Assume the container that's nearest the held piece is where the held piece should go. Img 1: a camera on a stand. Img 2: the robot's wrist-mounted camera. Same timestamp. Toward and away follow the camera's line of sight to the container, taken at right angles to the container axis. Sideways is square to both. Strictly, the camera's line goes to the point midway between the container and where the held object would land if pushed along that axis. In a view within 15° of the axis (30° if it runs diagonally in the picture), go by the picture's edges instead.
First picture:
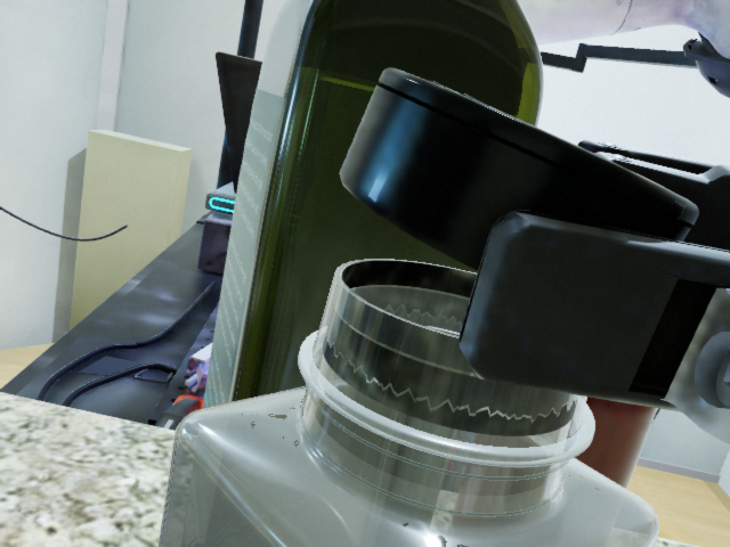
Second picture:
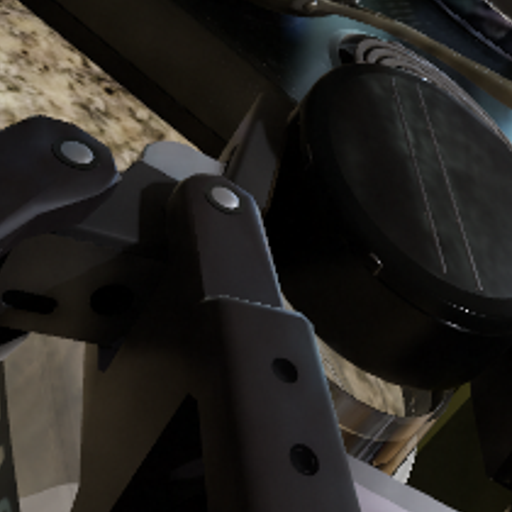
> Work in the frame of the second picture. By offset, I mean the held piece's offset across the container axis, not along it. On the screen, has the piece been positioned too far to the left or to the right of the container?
It has been positioned too far to the left.

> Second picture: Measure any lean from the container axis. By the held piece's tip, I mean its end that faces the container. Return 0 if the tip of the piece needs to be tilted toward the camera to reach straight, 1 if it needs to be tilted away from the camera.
0

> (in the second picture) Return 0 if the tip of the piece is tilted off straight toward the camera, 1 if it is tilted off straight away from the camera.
1

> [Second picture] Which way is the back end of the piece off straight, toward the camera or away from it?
Toward the camera, by 12°.
